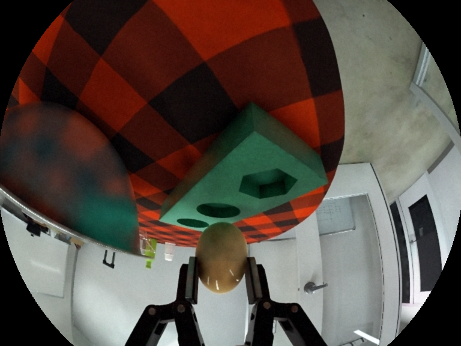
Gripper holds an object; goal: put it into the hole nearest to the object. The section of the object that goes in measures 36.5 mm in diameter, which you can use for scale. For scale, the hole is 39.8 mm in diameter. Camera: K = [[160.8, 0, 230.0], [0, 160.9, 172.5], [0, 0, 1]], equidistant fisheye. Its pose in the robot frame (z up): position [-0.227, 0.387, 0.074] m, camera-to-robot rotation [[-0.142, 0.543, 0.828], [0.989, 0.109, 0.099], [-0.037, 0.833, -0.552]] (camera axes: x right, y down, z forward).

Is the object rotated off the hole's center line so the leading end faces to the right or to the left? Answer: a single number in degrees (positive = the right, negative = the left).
+0.4
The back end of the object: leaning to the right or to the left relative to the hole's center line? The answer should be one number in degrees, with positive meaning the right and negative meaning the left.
-0.4
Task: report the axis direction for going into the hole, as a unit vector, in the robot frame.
[0.00, 0.00, -1.00]
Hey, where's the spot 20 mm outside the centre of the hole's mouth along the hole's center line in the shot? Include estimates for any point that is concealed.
(216, 232)
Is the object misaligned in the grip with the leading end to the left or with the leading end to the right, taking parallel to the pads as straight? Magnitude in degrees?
right, 3.2°
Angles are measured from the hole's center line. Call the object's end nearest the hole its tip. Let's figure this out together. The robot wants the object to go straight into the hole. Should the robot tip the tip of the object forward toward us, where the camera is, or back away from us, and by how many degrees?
Back away from us, 12.2 degrees.
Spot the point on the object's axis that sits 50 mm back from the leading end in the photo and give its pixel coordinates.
(220, 276)
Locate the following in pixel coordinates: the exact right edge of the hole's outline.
(240, 212)
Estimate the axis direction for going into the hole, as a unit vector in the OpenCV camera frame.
[0.04, -0.83, 0.55]
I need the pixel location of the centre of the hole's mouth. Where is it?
(218, 211)
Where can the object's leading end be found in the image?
(223, 221)
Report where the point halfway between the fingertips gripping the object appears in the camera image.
(221, 260)
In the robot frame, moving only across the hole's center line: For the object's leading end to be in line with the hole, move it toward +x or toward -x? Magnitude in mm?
Hard to tell from this view: probably between 9 mm -x and 3 mm +x. I'd look again from closer, or from another side.
